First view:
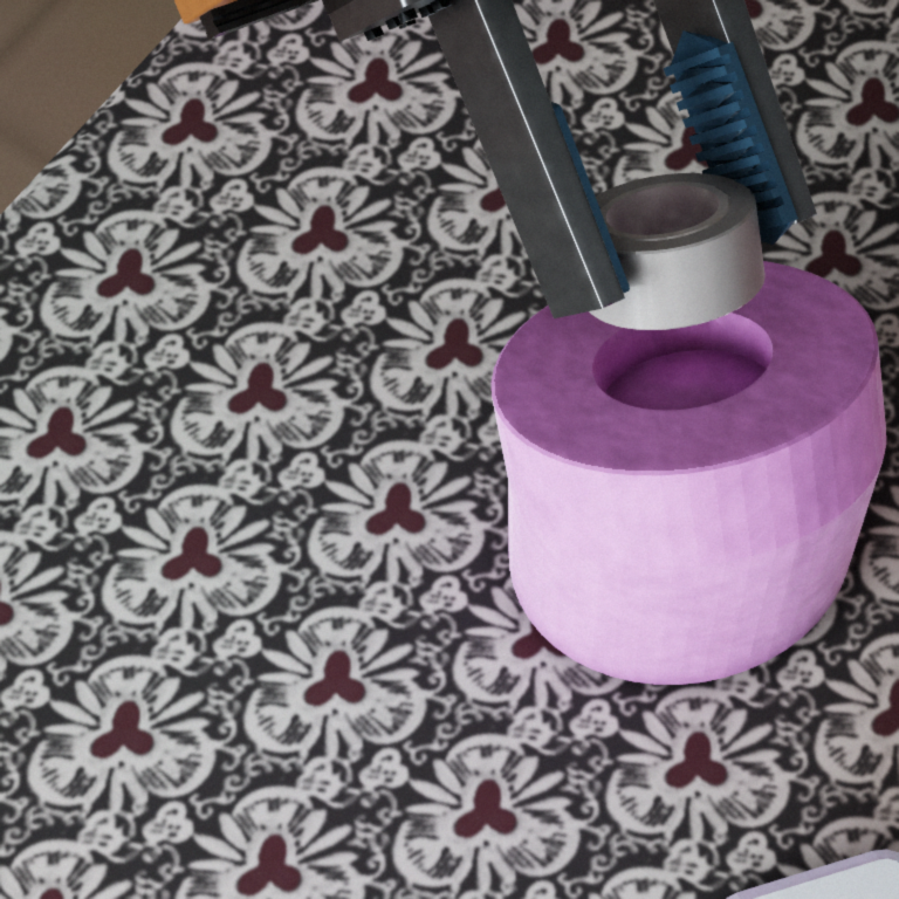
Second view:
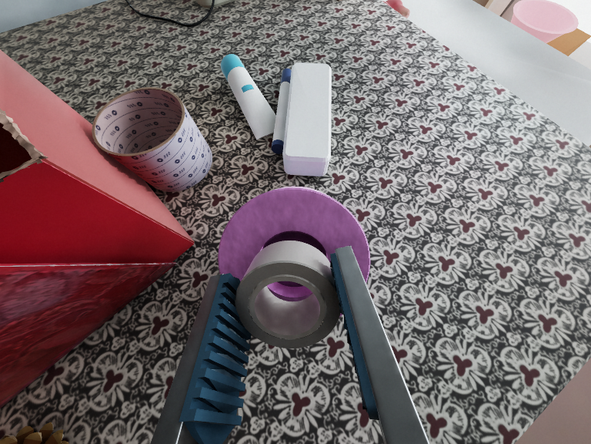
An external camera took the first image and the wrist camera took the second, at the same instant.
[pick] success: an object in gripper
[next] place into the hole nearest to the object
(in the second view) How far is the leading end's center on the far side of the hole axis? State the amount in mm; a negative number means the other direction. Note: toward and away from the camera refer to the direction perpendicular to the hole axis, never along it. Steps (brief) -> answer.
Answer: The second view: leading end at (291, 279), hole at (293, 265)
The first view: leading end at (673, 288), hole at (682, 358)
Let g be the gap along the axis, d the offset away from the second view's camera, and s the offset to the right in the second view
s ≈ -0.1 mm
In the second view it looks 6.5 mm out along the axis: 0.42 g + 0.91 d = 6.5
In the first view it looks 15.3 mm out along the axis: 0.84 g + 0.54 d - 0.1 s = 15.3
Solving: g = 19.4 mm, d = -1.8 mm
=> -1.8
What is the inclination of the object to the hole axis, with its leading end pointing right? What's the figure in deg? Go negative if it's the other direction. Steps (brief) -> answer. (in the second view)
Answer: Leading end at (291, 279)
10 mm back along its center line: (289, 293)
If it were straight, that would be at (289, 291)
The difference has a component of 0.4 px left
At about 2.43 px/mm, that's 0.4 / 2.43 = 0.2 mm
Its rear end leans asin(0.2 / 10) = 1° that way, so its leading end points right
=> 1
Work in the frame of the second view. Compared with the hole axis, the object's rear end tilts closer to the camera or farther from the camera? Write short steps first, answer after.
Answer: If it were straight, the object would be seen about 29° from end-on
It's seen about 34° from end-on
Its rear end leans 34 - 29 = 5° farther from the camera, so its leading end points closer to the camera
=> Farther
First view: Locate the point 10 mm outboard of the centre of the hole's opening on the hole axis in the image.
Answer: (676, 320)
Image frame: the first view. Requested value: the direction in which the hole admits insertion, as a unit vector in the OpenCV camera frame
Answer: [0.17, 0.81, 0.56]
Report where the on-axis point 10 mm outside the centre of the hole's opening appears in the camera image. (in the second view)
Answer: (292, 273)
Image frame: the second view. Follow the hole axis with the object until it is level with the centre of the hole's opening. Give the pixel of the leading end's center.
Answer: (293, 262)
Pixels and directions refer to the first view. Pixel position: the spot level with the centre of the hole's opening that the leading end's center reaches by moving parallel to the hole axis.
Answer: (684, 362)
